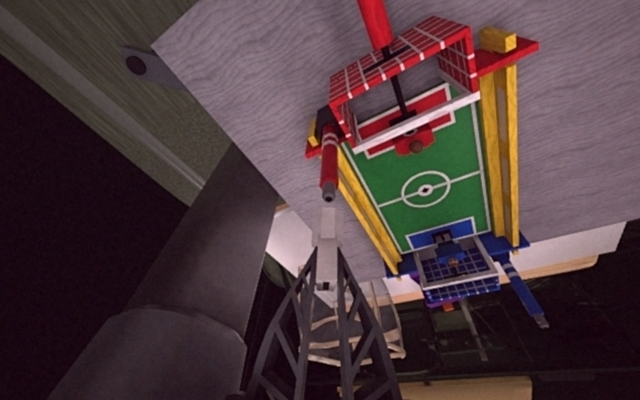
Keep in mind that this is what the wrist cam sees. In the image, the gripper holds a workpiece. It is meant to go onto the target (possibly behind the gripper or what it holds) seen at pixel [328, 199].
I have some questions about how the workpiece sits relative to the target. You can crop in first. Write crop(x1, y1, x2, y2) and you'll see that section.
crop(280, 150, 400, 270)
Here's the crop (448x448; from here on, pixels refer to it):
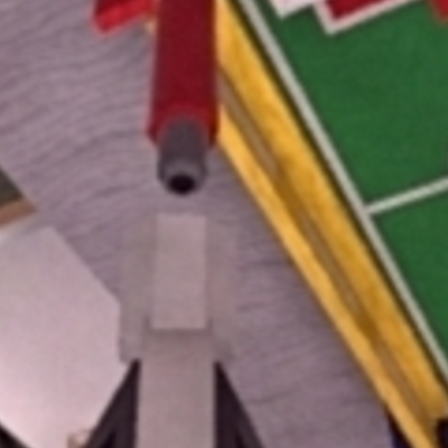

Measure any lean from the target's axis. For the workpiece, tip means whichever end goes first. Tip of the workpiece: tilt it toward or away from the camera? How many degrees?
Away, 13.8°

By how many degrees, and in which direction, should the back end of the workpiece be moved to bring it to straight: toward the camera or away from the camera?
13.8°, toward the camera

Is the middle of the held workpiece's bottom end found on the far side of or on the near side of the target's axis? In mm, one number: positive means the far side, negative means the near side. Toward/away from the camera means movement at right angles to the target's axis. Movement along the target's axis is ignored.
-3.5

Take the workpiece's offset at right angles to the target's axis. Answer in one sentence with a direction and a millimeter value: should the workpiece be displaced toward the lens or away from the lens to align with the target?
It should be displaced 3.5 mm away from the lens.
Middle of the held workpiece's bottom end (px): (180, 241)
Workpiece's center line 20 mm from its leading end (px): (176, 369)
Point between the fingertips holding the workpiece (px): (176, 365)
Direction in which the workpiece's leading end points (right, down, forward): [0.05, -0.83, 0.56]
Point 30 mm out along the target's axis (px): (179, 327)

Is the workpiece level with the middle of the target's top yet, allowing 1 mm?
No
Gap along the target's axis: 16.7 mm
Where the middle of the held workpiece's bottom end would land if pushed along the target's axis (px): (181, 167)
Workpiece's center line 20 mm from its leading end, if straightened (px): (177, 351)
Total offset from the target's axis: 3.5 mm
